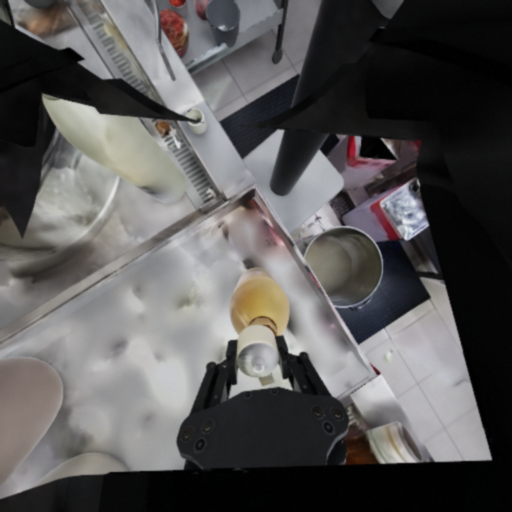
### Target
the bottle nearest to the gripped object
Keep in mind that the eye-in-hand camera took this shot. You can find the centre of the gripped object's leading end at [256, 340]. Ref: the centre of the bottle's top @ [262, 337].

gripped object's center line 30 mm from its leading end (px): [258, 367]
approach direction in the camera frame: [-0.04, -0.01, 1.00]
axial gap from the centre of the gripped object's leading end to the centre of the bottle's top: 4.5 mm
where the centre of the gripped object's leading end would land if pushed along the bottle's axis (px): [256, 338]
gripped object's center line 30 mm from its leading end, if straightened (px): [258, 360]
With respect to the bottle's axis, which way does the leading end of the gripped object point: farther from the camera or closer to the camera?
closer
